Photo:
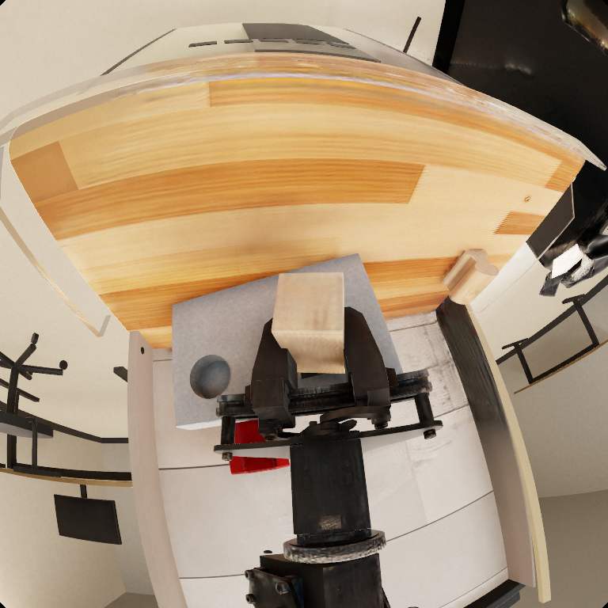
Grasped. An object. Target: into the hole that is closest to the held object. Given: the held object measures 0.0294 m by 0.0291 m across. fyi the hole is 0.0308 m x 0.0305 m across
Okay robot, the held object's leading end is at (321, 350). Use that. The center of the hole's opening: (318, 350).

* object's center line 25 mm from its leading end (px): (317, 334)
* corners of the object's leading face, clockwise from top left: (299, 327), (346, 328), (345, 374), (295, 372)
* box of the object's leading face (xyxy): [295, 327, 346, 374]
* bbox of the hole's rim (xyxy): [289, 322, 348, 379]
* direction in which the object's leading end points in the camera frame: [0.14, 0.48, 0.86]
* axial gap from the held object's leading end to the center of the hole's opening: 0.3 cm
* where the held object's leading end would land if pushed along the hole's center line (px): (322, 351)
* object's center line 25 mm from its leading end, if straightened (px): (316, 334)
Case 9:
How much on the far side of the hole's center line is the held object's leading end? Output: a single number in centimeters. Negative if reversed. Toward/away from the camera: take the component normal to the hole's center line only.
-0.2
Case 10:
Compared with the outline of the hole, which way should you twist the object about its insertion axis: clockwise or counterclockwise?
Twist it counterclockwise.
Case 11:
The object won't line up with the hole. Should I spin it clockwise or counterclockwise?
Spin it 16° counterclockwise.
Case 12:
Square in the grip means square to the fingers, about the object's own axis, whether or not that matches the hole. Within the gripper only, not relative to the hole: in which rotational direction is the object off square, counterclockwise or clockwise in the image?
Clockwise
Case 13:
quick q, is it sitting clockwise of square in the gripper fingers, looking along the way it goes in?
yes
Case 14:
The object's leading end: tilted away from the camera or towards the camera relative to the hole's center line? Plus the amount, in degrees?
0 degrees
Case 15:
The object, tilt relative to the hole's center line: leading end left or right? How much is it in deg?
1 degree left
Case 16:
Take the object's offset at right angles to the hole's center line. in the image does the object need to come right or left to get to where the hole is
left
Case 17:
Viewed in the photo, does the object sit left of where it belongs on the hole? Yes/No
No
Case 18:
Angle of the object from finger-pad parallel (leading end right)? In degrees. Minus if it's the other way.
0
